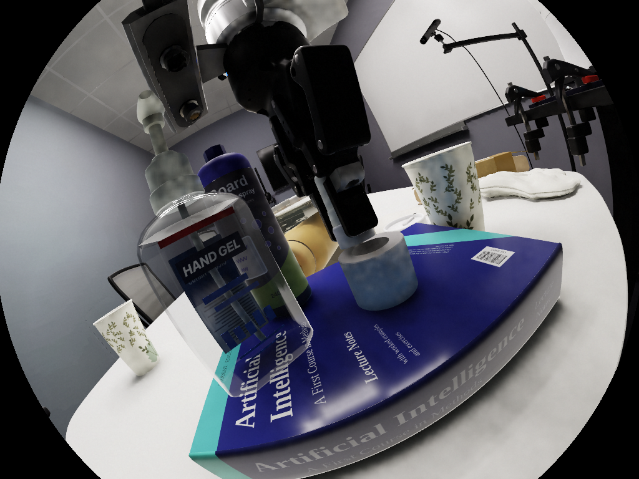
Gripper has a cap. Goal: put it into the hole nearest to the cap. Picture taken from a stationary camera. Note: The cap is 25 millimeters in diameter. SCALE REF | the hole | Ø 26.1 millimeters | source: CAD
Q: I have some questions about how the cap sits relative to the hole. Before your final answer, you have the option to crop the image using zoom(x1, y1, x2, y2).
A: zoom(300, 190, 410, 300)
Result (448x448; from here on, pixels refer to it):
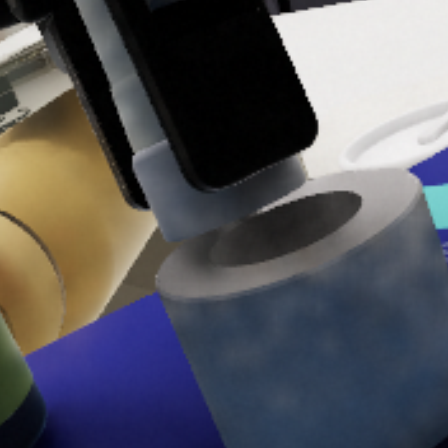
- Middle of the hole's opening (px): (285, 226)
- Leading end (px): (237, 211)
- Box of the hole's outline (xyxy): [209, 190, 362, 266]
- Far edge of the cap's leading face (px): (236, 204)
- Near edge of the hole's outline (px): (296, 250)
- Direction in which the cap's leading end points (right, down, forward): [0.41, 0.91, 0.01]
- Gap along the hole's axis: 4.4 mm
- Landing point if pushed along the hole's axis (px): (246, 235)
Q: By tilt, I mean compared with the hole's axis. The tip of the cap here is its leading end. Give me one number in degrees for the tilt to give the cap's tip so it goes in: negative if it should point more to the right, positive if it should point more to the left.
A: +2°
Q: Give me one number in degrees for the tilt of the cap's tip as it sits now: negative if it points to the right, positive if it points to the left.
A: -2°
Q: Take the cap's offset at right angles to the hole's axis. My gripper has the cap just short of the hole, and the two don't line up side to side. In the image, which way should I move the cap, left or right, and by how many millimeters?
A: Right, 6.3 mm
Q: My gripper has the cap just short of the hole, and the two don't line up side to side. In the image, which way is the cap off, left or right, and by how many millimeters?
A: Left, 6.3 mm
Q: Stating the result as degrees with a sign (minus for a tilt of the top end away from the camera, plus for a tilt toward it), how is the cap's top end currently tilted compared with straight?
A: -10°
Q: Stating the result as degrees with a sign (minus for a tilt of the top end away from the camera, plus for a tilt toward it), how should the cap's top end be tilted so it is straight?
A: +10°
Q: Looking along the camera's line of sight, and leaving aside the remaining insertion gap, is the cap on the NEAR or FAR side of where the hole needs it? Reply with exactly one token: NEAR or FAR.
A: FAR
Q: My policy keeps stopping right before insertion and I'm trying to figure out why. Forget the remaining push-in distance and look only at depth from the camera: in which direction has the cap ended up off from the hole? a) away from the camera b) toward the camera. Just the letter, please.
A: a
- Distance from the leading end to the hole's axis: 7.2 mm
